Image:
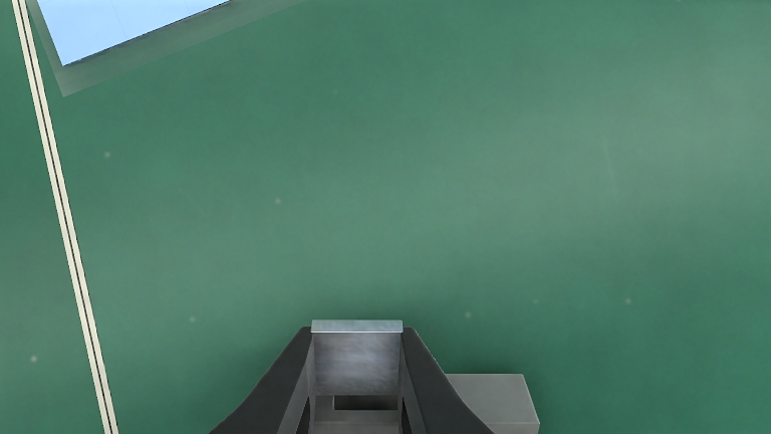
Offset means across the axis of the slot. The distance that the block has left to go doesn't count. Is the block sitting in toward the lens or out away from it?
out
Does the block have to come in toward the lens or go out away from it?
in
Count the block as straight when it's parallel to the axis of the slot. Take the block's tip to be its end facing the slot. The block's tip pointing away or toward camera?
away
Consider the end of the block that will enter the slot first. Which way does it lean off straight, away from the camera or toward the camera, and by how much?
Away from the camera, 2°
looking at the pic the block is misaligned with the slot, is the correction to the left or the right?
to the right
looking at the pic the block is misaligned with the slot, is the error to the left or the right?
to the left
